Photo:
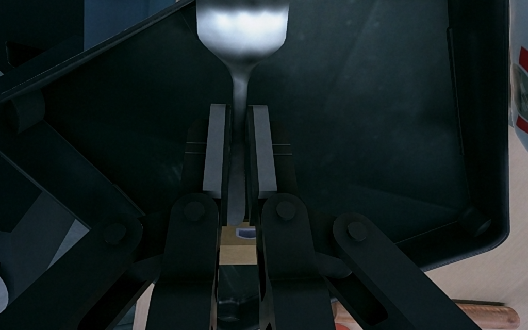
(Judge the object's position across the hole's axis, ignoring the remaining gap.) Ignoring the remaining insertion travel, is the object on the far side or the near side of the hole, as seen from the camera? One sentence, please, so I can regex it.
It is on the near side.
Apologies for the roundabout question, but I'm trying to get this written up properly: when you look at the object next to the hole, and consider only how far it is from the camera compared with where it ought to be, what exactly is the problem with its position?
It's too close to the camera
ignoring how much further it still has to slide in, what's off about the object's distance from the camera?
it's too close
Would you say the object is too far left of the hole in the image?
Yes
